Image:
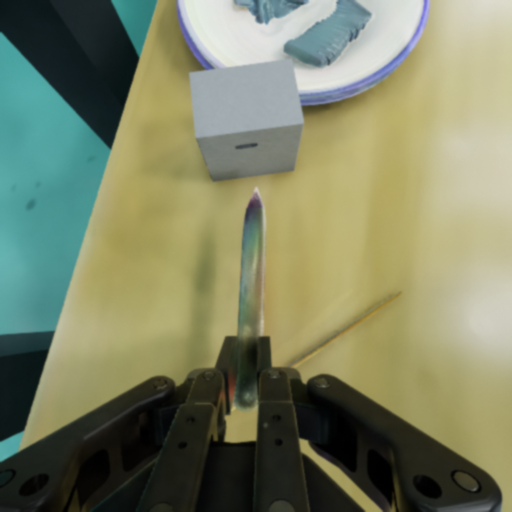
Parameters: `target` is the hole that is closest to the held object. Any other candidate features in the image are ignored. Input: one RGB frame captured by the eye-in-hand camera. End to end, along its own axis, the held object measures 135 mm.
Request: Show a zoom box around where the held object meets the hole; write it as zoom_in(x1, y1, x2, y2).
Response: zoom_in(180, 120, 360, 300)
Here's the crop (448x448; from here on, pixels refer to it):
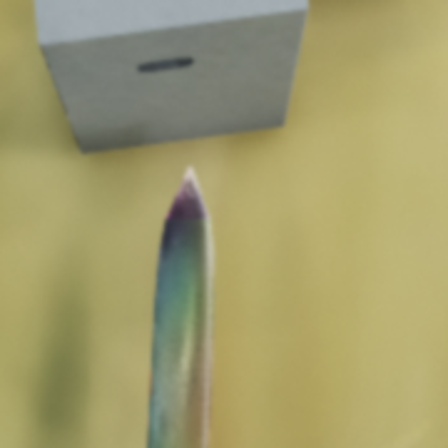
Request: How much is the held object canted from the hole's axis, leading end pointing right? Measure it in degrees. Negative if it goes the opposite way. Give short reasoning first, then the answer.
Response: Leading end at [190, 166]
50 mm back along its center line: [181, 351]
If it were straight, that would be at [216, 350]
The difference has a component of 34.9 px left
At about 4.03 px/mm, that's 34.9 / 4.03 = 8.7 mm
Its back end leans asin(8.7 / 50) = 10° that way, so its leading end points right
Answer: 10
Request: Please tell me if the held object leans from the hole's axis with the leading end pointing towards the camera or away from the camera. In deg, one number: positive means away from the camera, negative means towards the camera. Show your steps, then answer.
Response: If it were straight, the held object would be seen about 64° from end-on
It's seen about 64° from end-on
Its back end leans 64 - 64 = 0°
Answer: 0
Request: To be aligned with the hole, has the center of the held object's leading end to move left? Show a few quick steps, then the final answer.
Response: Leading end at [190, 166], hole at [164, 65]
Gap along the axis ≈ 28.0 mm
Pushed straight in, it lands at [176, 71]
Its miss has a component of 10.9 px right
Scale that way ≈ 3.71 px/mm
Offset = 10.9 / 3.71 = 2.9 mm
Answer: yes
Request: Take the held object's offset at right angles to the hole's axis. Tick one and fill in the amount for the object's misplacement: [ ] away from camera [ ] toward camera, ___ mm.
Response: Away from camera, 3.8 mm
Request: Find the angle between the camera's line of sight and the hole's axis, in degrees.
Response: 56
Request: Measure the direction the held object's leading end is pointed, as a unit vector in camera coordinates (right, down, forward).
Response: [0.04, -0.97, 0.22]
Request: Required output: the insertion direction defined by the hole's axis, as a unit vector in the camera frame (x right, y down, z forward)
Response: [-0.13, -0.97, 0.21]
